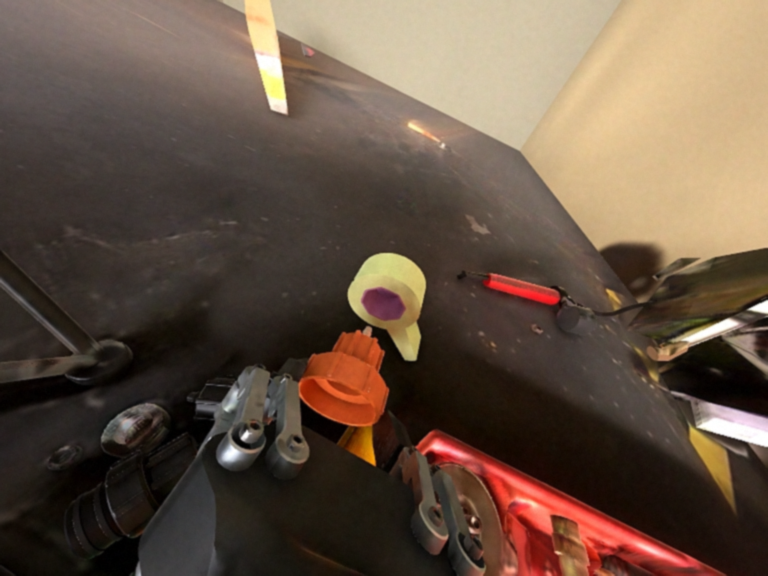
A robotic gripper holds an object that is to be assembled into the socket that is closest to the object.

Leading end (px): [369, 328]
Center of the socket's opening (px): [382, 304]
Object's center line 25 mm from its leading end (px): [359, 349]
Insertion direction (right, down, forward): [0.27, -0.63, 0.73]
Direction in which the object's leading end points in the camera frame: [0.26, -0.57, 0.78]
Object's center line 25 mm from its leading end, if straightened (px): [359, 351]
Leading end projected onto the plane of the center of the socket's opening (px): [378, 306]
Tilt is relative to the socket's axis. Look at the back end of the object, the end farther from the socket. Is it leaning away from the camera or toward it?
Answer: Toward it
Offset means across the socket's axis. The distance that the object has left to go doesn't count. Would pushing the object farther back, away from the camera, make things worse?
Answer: Yes
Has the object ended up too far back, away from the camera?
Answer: Yes
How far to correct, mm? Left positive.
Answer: -4 mm
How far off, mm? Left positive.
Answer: 4 mm
